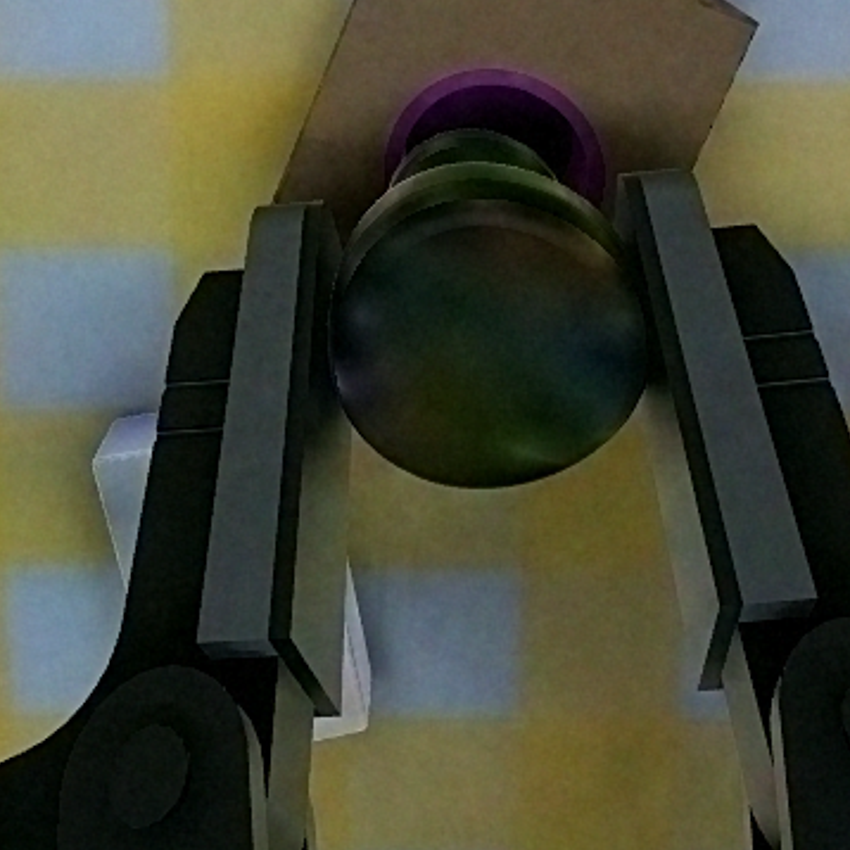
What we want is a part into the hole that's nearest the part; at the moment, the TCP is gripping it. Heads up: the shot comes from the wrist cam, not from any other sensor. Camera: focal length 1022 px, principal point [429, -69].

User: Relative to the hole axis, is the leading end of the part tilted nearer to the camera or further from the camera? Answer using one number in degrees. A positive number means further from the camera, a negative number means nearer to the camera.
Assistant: -2.2
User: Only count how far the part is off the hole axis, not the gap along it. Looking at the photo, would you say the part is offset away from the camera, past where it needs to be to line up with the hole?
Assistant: Yes
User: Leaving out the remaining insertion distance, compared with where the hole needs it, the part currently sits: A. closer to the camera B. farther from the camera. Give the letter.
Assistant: B
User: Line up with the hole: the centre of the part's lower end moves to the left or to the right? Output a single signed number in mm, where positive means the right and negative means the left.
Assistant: 2.8
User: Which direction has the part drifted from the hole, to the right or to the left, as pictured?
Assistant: It has drifted to the left.
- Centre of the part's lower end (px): [475, 210]
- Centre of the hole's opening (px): [494, 174]
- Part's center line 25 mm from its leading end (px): [481, 327]
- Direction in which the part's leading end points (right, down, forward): [0.02, -0.17, 0.99]
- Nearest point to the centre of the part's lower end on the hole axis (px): [498, 198]
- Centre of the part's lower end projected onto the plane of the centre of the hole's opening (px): [472, 185]
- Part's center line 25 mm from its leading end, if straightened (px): [486, 317]
